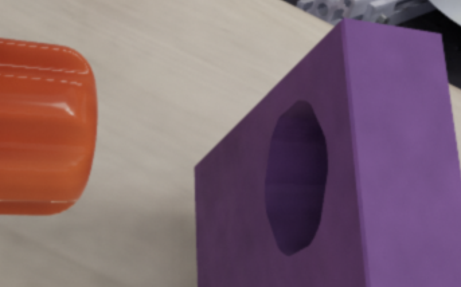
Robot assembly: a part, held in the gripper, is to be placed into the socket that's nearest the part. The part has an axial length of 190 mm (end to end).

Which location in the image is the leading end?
(85, 132)
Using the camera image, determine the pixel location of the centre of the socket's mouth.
(293, 177)
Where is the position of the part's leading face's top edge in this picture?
(91, 59)
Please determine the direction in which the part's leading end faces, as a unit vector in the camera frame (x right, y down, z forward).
[0.84, 0.08, 0.54]
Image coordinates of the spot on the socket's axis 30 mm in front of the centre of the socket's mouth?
(146, 170)
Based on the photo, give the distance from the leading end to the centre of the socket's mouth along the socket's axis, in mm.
42.3 mm
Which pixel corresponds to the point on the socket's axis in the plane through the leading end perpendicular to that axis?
(77, 167)
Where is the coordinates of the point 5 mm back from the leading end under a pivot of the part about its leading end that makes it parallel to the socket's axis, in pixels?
(54, 129)
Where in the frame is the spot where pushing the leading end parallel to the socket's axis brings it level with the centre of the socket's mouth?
(307, 147)
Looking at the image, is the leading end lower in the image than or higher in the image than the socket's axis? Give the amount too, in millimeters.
higher, 6.3 mm
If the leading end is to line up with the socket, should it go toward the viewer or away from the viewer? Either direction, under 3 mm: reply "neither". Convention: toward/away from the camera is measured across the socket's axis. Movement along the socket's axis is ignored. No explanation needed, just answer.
away
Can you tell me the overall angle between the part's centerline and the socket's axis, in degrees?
1°
